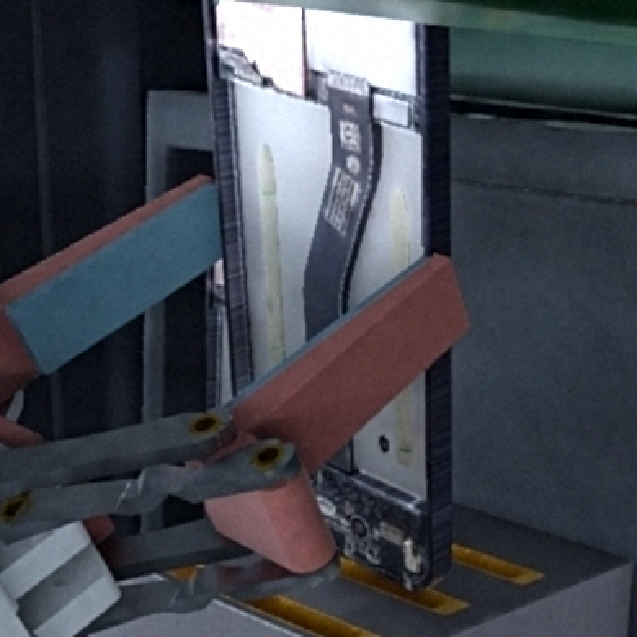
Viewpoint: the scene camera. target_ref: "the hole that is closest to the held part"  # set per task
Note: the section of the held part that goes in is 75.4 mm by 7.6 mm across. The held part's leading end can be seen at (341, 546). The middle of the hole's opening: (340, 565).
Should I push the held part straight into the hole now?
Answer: No. Swing the held part's back end 4.3° right and 12.5° away from the camera, pivoting on its leading end. Then guide it straight in.

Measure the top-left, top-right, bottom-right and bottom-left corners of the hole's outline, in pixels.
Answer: (235, 534), (261, 527), (455, 600), (431, 609)

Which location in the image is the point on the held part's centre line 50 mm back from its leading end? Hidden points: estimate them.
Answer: (334, 379)

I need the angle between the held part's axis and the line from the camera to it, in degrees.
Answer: 57.7°

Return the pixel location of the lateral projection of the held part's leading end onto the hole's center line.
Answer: (341, 546)

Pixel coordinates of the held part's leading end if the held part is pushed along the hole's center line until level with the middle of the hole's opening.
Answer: (340, 566)
